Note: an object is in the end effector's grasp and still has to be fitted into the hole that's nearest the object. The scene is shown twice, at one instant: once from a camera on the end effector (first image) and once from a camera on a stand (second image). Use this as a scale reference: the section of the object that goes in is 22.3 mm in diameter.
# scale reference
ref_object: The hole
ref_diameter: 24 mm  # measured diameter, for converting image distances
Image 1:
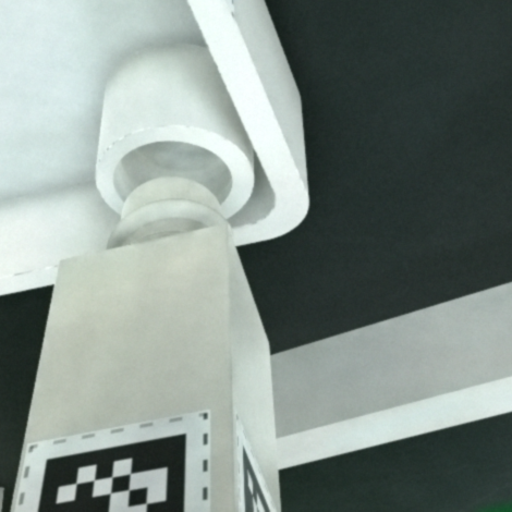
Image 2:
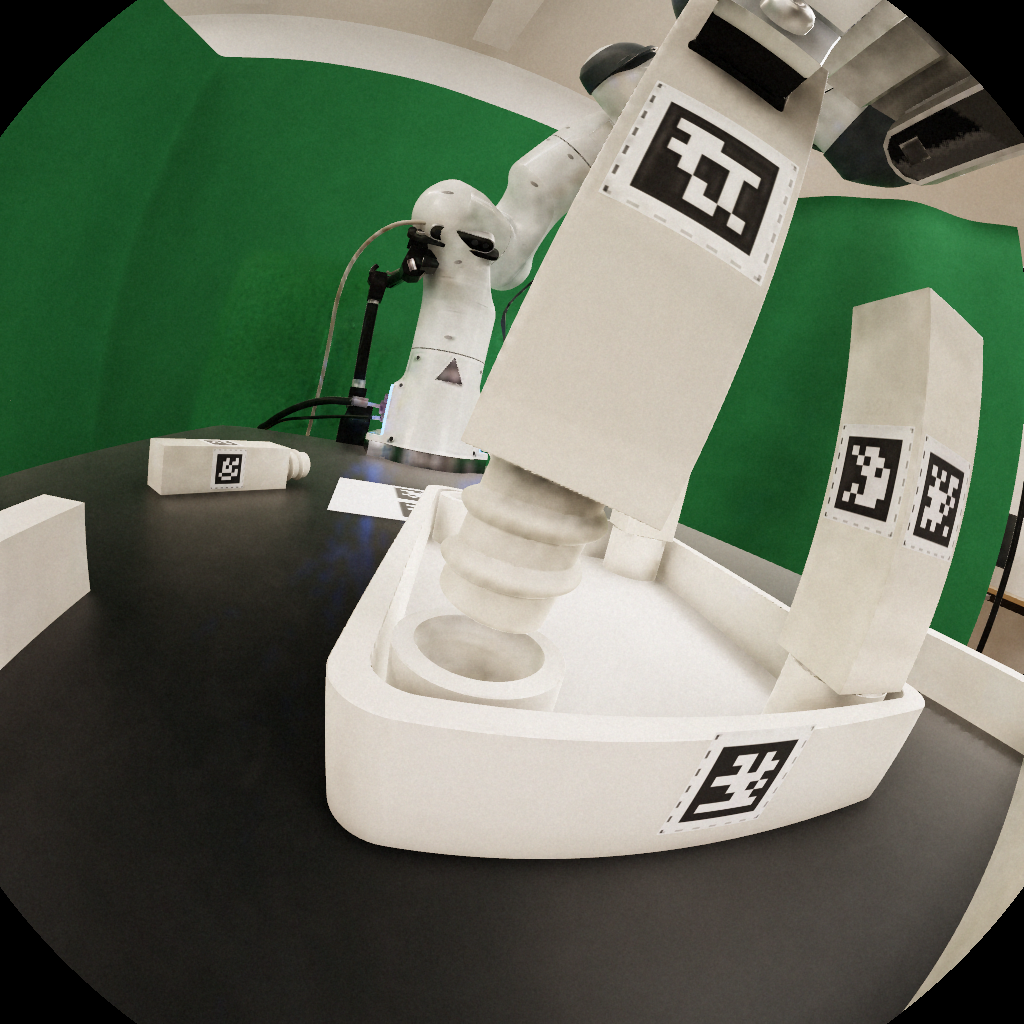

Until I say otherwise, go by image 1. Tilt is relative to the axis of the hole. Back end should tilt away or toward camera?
away
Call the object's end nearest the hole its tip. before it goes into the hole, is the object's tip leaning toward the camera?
no
